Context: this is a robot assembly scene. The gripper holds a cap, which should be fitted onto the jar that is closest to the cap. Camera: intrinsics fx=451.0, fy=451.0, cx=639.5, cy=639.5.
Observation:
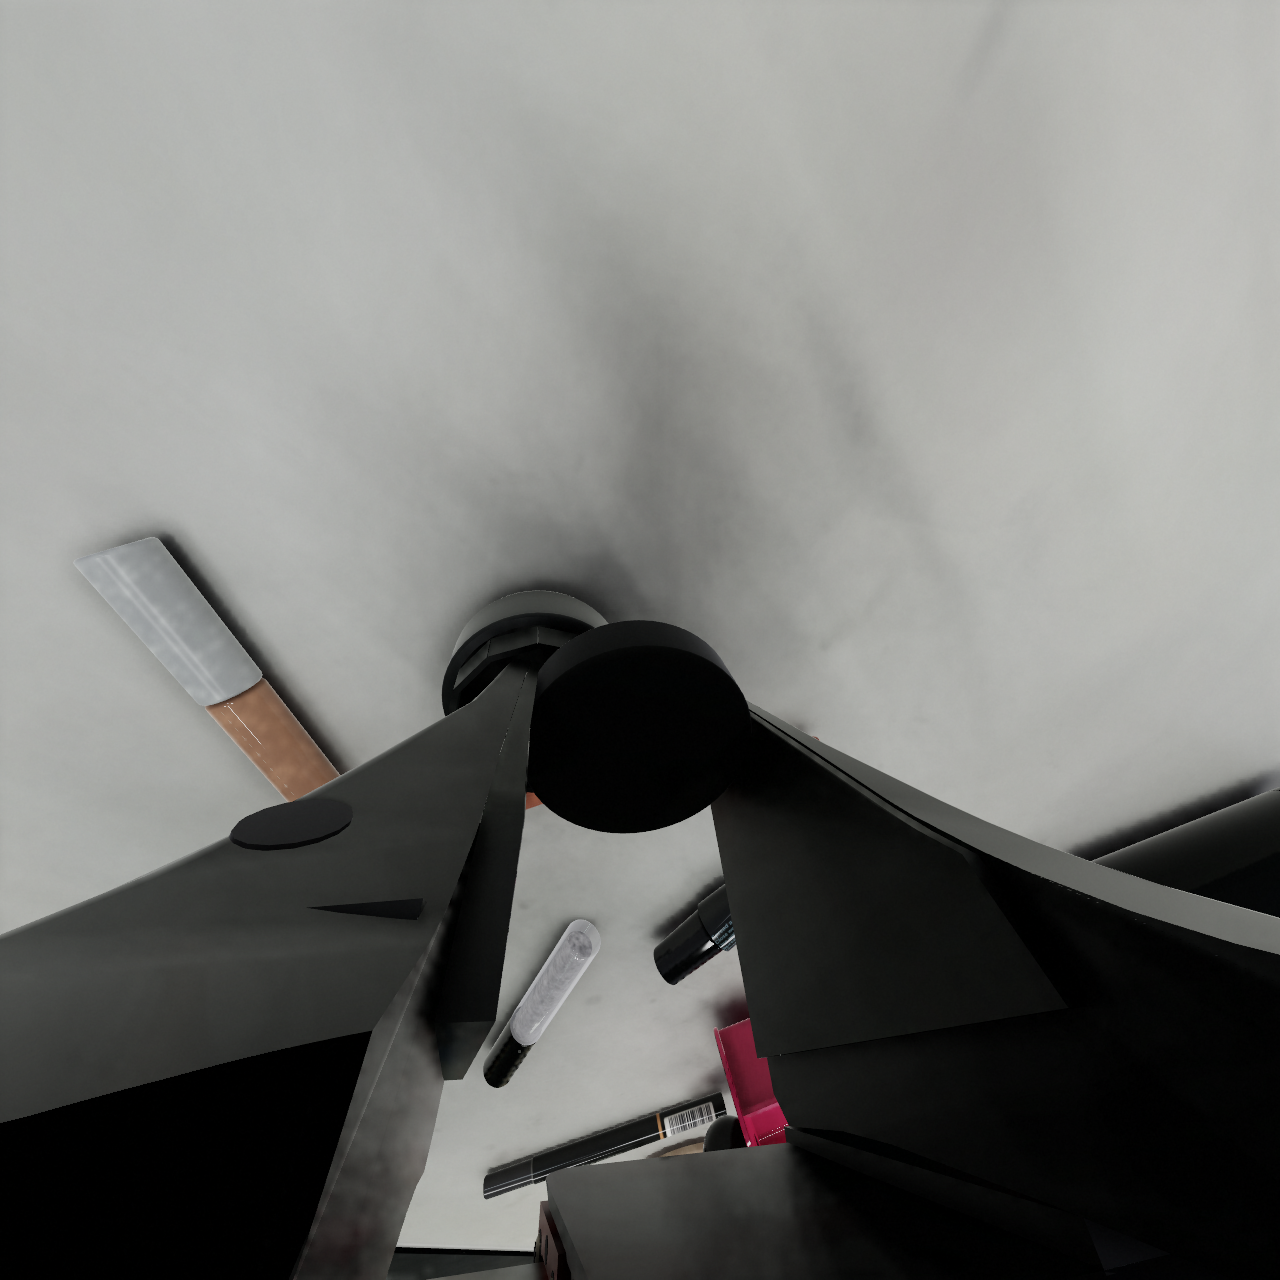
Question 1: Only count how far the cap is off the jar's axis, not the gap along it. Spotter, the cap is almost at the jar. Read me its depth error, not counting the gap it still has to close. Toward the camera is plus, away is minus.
+1.1 mm
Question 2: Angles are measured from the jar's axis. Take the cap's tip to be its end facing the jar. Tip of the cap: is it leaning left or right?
Right.
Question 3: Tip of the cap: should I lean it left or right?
Left.
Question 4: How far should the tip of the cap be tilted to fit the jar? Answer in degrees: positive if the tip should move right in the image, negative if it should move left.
-3.6°
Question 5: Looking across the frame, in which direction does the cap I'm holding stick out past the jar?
To the right.
